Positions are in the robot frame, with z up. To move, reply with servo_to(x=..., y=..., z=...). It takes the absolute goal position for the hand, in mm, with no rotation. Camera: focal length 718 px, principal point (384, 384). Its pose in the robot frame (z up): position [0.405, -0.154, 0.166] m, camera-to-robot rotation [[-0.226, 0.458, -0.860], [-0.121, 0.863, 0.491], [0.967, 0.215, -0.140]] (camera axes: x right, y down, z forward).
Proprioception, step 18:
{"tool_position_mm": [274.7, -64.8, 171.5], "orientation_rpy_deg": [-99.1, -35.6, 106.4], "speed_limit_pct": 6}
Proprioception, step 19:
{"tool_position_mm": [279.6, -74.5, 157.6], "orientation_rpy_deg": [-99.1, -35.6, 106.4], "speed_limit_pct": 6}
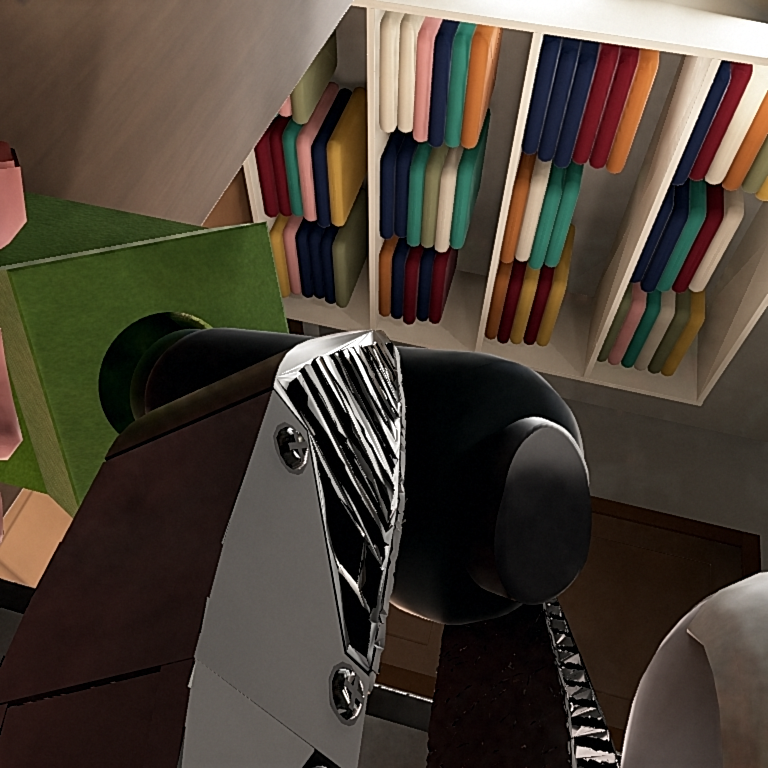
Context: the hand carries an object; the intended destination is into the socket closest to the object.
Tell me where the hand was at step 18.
[274.7, -64.8, 171.5]

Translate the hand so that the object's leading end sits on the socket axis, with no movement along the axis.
servo_to(x=281.1, y=-76.3, z=155.5)
